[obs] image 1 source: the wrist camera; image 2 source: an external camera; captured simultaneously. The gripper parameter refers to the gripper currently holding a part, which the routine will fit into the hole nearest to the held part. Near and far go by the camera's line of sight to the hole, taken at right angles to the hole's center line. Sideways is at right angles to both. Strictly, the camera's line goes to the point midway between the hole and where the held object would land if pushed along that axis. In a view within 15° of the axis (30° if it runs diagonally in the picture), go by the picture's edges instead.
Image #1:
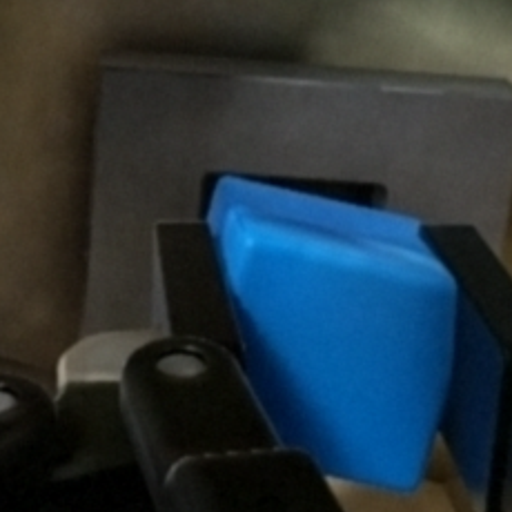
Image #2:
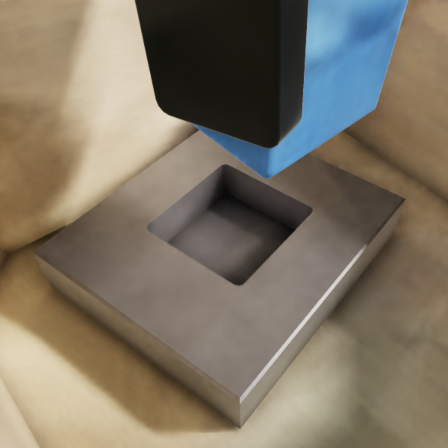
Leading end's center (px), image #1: [294, 288]
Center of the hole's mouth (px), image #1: [286, 260]
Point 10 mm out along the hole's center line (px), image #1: [293, 282]
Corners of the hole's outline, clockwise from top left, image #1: [202, 170], [389, 183], [366, 345], [186, 333]
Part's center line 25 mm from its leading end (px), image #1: [328, 357]
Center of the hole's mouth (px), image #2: [231, 218]
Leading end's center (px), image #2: [270, 108]
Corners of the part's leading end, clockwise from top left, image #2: [160, 105], [272, 48], [377, 111], [266, 185]
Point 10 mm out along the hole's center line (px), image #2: [230, 186]
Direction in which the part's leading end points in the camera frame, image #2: [-0.03, 0.55, 0.83]
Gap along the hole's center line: 31 mm
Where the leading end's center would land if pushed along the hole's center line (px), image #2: [263, 223]
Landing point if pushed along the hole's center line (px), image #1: [269, 217]
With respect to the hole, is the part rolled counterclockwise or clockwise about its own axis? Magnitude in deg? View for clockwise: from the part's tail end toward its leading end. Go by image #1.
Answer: Clockwise, 9 degrees
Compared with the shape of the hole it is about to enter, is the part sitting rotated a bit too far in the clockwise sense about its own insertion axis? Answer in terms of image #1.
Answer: Yes
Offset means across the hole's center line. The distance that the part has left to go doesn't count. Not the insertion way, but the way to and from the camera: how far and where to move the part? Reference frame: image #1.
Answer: 8 mm farther from the camera
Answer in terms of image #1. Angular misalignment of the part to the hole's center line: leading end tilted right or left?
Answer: Left
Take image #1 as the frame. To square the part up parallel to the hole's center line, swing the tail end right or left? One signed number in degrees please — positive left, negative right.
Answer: 2
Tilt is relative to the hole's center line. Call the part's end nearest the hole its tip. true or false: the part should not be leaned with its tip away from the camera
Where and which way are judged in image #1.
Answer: true
